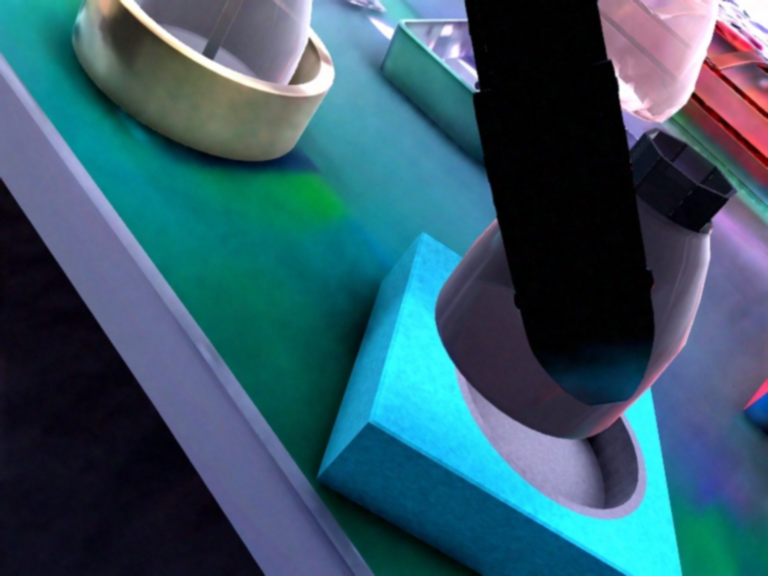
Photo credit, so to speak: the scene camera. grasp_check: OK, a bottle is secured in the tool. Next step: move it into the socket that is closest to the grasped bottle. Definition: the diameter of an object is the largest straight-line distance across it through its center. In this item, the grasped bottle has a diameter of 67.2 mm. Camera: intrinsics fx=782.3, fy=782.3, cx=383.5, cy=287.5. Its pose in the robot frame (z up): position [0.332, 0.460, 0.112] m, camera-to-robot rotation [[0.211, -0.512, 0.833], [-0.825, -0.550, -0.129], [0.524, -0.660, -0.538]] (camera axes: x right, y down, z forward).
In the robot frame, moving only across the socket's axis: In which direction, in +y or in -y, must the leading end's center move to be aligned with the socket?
-y
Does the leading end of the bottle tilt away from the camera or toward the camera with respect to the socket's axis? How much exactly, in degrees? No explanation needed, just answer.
2° away
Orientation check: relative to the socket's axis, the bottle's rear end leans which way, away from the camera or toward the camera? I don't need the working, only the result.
toward
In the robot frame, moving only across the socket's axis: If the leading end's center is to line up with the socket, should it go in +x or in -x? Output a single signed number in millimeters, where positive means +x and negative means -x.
-9
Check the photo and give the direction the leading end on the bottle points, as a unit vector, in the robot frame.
[0.01, -0.07, -1.00]
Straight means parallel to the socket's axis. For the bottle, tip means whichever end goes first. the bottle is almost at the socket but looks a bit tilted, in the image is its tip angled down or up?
its tip is angled down.
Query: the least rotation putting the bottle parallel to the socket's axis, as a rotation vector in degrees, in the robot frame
[4, 1, 0]
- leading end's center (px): [522, 355]
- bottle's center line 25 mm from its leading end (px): [569, 302]
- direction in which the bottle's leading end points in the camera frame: [-0.46, 0.69, 0.55]
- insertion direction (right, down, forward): [-0.52, 0.66, 0.54]
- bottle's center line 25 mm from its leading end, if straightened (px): [573, 304]
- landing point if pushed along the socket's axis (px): [513, 364]
